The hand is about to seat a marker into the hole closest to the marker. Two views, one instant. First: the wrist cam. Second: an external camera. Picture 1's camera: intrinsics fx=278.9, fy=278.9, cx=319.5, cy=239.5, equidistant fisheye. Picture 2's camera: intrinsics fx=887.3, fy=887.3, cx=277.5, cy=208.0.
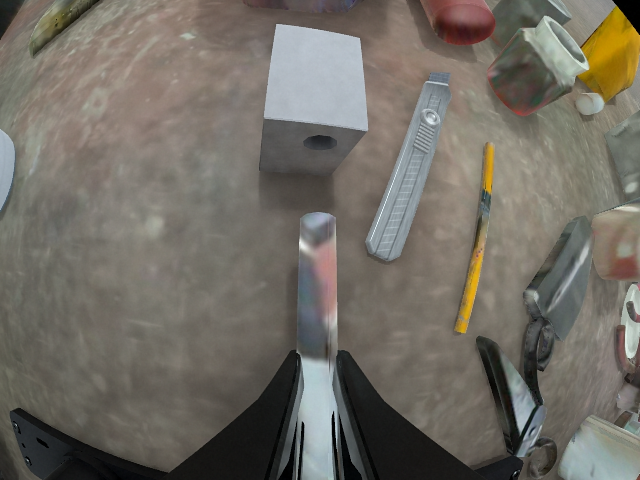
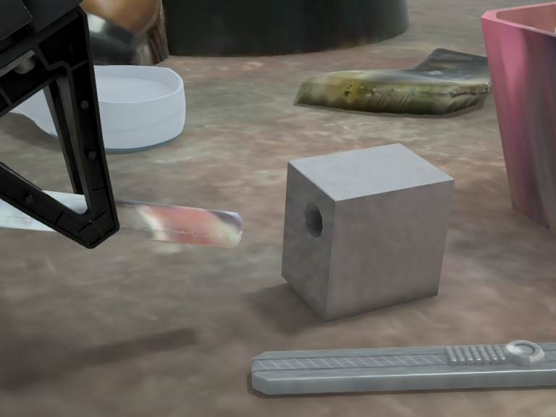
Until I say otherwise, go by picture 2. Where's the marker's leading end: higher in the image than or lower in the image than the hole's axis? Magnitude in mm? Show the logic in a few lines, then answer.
Leading end at [234, 230], hole at [313, 220]
Gap along the axis ≈ 34.7 mm
Pushed straight in, it lands at [312, 215]
Its miss has a component of 4.5 px up in the image
Scale that way ≈ 2.46 px/mm
Offset = 4.5 / 2.46 = 1.8 mm
Final answer: 1.8 mm higher
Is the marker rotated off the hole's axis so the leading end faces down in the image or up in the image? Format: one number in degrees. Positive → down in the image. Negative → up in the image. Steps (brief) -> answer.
Leading end at [234, 230]
50 mm back along its center line: [111, 217]
If it were straight, that would be at [109, 254]
The difference has a component of 35.4 px up in the image
At about 2.74 px/mm, that's 35.4 / 2.74 = 12.9 mm
Its back end leans asin(12.9 / 50) = 15° that way, so its leading end points down in the image
Final answer: +15
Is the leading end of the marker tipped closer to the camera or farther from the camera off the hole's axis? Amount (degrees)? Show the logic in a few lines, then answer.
If it were straight, the marker would be seen about 68° from end-on
It's seen about 64° from end-on
Its back end leans 68 - 64 = 4° closer to the camera, so its leading end points farther from the camera
Final answer: 4° farther
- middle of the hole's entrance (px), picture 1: [320, 143]
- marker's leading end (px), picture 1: [318, 220]
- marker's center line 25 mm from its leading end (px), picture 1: [317, 282]
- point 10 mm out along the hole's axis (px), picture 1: [320, 164]
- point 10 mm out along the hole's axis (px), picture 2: [291, 224]
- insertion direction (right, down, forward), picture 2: [0.89, -0.16, 0.42]
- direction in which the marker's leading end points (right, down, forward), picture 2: [0.87, 0.10, 0.47]
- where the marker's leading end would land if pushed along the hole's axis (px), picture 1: [318, 141]
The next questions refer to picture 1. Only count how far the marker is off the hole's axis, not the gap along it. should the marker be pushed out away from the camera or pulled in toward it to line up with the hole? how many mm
pushed out away from the camera, 1.7 mm
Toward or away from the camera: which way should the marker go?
Away from the camera
